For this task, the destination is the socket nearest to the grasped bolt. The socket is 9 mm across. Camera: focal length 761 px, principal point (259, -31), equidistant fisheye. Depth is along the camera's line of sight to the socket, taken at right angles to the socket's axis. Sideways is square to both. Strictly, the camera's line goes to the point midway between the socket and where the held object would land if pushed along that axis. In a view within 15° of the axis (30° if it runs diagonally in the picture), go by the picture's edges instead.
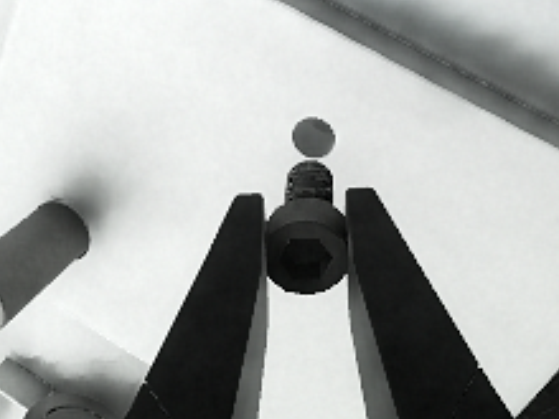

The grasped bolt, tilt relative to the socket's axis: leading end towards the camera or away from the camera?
away
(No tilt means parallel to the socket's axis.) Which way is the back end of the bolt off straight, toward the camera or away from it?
Toward the camera, by 8°.
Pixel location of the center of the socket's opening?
(313, 138)
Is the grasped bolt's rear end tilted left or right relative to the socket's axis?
right
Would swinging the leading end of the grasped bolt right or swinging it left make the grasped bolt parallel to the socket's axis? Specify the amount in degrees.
11 deg right
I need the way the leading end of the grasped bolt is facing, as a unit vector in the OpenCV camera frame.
[0.08, -0.14, 0.99]
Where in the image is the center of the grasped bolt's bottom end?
(309, 180)
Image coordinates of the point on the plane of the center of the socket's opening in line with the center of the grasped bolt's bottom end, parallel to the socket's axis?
(336, 133)
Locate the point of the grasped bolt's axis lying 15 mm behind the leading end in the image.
(307, 218)
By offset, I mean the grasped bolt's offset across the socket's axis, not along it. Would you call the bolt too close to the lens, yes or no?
Yes
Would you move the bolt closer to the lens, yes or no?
No
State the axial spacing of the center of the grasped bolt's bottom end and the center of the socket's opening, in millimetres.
22.4
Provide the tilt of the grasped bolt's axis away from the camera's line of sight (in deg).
24
